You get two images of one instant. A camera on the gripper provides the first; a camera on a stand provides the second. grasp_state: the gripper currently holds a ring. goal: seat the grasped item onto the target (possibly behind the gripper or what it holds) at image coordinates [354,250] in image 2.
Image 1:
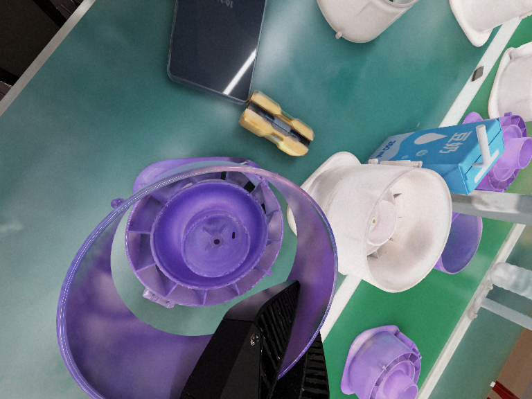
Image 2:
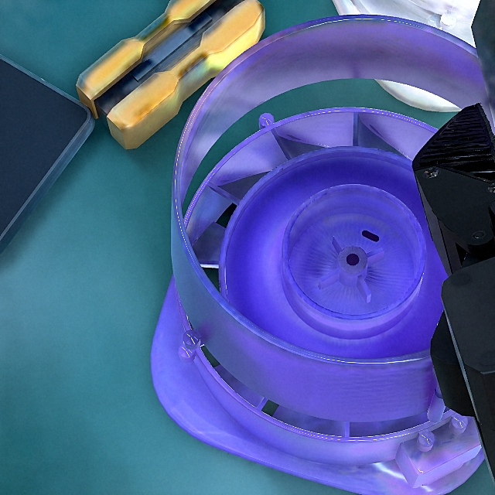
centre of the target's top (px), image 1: (218, 246)
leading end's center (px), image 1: (220, 253)
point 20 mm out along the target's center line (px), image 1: (221, 259)
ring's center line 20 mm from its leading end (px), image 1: (224, 267)
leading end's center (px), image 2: (357, 239)
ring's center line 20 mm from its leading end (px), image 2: (360, 217)
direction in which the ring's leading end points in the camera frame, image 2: [0.03, 0.36, 0.93]
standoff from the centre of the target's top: 10.2 mm
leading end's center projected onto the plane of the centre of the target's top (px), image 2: (356, 250)
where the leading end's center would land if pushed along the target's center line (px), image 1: (218, 247)

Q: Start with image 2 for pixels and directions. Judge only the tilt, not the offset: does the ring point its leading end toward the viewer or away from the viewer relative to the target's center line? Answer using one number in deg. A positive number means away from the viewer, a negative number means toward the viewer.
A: -1

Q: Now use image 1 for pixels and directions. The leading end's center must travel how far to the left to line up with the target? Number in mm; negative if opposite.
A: 0.3
